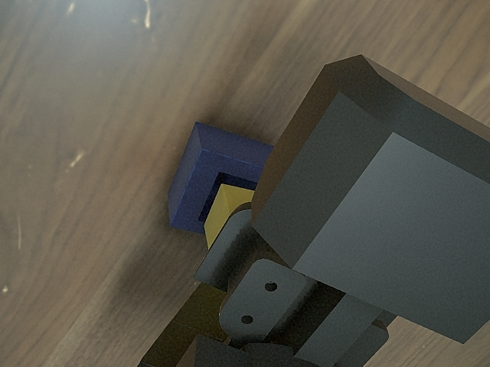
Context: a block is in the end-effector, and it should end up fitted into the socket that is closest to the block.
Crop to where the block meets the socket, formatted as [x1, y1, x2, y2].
[150, 140, 300, 290]
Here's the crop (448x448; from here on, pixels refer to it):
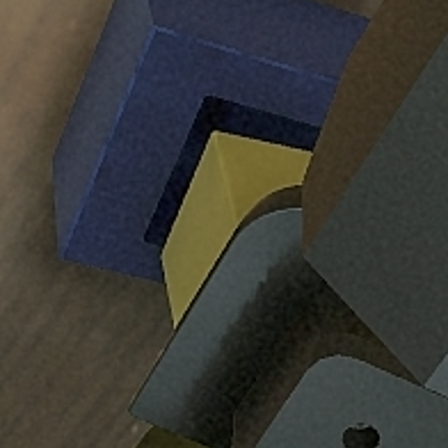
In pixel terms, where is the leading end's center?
(259, 208)
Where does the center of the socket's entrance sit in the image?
(255, 191)
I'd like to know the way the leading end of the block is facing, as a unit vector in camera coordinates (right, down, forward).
[-0.19, -0.55, 0.82]
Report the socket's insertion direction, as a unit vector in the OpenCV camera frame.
[-0.17, -0.50, 0.85]
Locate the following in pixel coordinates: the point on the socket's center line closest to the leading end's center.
(259, 207)
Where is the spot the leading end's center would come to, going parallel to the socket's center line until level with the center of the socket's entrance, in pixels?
(254, 192)
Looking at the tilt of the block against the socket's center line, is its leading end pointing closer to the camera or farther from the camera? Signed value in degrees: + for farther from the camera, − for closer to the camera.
-4
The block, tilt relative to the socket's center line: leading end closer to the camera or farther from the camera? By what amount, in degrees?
closer, 4°
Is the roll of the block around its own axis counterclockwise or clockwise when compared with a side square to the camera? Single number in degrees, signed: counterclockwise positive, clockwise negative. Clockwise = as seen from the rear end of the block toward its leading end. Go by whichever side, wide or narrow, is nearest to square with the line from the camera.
-34
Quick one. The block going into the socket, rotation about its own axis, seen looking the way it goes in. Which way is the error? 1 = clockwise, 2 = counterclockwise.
2
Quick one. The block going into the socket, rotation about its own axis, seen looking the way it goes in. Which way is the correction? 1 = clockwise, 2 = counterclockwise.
1
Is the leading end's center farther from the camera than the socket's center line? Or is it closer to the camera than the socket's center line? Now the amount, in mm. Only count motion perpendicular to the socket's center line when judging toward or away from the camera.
farther, 0.1 mm
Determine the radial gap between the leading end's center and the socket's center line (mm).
0.2 mm
